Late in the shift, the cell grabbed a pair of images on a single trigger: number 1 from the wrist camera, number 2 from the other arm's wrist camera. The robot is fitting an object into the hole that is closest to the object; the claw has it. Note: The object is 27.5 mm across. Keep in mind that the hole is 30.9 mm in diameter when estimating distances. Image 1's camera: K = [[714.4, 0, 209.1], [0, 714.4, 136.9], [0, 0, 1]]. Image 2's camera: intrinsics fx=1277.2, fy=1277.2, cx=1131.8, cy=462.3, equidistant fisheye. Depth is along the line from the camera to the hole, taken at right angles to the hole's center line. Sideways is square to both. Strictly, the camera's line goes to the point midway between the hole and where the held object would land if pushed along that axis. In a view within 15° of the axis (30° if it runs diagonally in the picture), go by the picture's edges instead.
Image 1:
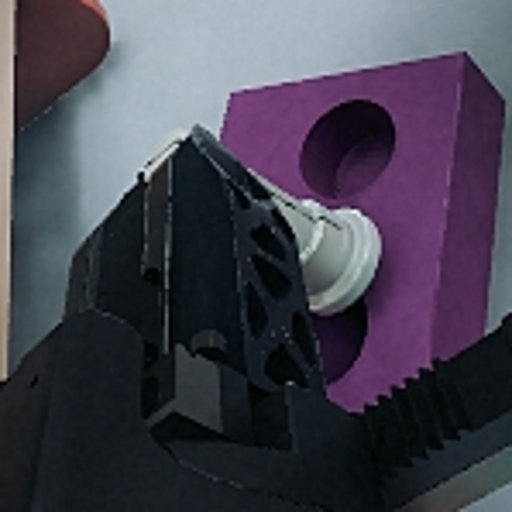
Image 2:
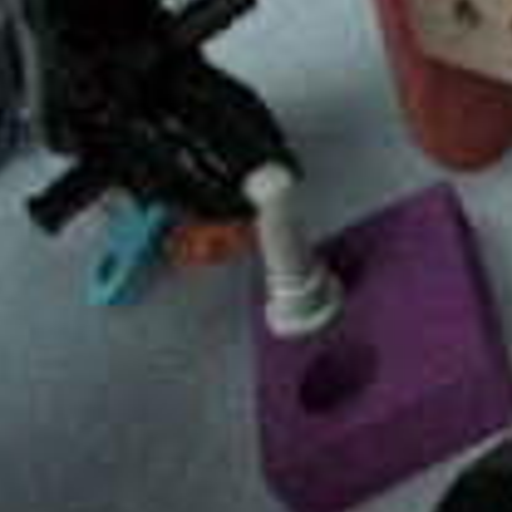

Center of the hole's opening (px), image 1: [313, 326]
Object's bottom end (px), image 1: [342, 265]
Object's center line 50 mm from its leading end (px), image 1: [190, 172]
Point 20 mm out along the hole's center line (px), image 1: [268, 305]
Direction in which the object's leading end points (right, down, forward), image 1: [0.76, 0.50, 0.41]
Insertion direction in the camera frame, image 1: [0.64, 0.43, 0.64]
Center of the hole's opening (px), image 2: [326, 280]
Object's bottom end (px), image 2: [307, 311]
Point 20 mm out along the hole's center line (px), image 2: [301, 239]
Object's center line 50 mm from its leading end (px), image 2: [273, 198]
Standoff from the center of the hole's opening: 3 mm
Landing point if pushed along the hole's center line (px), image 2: [311, 317]
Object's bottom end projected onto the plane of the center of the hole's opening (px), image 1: [348, 269]
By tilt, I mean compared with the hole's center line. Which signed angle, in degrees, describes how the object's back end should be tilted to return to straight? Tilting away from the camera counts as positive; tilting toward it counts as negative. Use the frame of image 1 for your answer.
-16°
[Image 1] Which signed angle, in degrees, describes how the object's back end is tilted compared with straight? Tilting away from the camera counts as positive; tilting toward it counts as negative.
+16°
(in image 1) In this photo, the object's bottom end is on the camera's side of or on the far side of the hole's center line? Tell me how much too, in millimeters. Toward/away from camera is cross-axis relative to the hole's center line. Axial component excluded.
Camera's side, 2 mm
